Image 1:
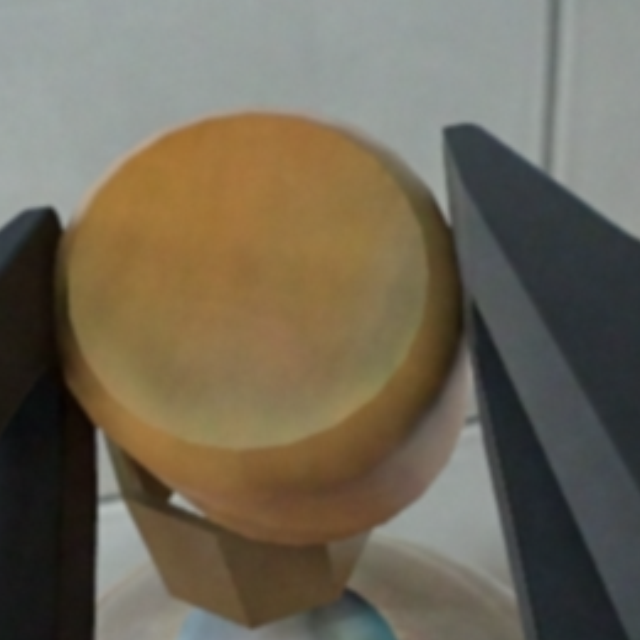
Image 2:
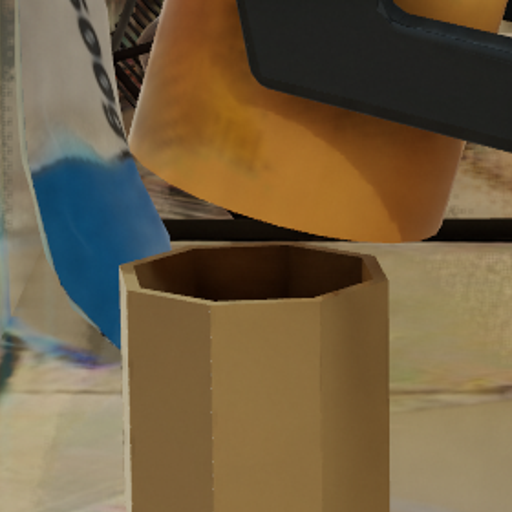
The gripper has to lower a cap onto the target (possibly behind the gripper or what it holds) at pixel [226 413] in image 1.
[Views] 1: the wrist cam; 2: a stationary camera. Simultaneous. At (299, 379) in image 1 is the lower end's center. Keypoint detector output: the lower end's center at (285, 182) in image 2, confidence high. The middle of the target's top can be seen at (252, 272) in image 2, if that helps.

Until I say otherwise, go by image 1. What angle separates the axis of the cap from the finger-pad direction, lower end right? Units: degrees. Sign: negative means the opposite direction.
-2
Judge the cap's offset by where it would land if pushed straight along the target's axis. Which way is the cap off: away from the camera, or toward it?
toward
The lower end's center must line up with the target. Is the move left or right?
left
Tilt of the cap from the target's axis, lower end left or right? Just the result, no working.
right
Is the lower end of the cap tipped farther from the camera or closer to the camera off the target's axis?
farther
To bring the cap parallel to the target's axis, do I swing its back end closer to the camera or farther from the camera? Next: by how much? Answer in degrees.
farther, 16°
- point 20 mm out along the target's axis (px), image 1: (193, 298)
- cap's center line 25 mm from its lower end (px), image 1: (269, 287)
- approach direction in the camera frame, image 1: [0.09, 0.65, 0.75]
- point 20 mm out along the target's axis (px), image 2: (249, 79)
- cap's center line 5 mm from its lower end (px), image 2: (298, 136)
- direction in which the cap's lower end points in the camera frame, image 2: [-0.26, 0.90, 0.34]
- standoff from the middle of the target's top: 8 mm
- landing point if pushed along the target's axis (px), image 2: (286, 254)
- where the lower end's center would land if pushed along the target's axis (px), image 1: (307, 420)
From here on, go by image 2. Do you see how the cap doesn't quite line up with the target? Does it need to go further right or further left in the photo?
It needs to go further left.
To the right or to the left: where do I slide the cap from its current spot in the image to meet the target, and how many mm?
To the left, 3 mm
